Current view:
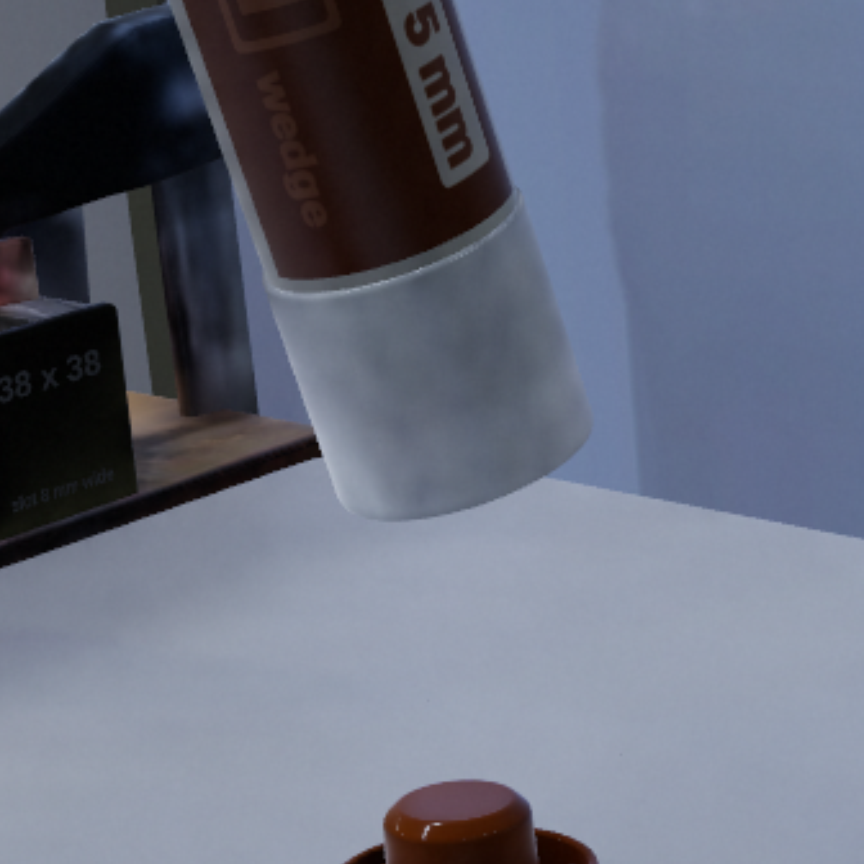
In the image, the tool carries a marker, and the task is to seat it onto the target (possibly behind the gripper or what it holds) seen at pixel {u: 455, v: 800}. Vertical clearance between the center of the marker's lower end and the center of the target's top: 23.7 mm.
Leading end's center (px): (467, 459)
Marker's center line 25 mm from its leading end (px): (351, 115)
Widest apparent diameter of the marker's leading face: 267 px
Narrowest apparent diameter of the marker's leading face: 97 px
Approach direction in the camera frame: [0.08, 0.93, 0.36]
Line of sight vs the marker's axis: 69°
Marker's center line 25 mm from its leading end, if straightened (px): (432, 89)
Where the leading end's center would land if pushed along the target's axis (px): (497, 790)
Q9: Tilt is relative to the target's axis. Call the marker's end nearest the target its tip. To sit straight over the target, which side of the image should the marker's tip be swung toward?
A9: Left
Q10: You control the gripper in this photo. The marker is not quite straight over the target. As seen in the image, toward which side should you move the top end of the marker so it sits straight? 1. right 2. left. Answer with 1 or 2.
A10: 1
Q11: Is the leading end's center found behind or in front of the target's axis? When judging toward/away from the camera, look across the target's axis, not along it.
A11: Behind
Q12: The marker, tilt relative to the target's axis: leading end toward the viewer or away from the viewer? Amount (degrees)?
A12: Away, 6°
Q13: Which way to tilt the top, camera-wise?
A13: Away from the camera.
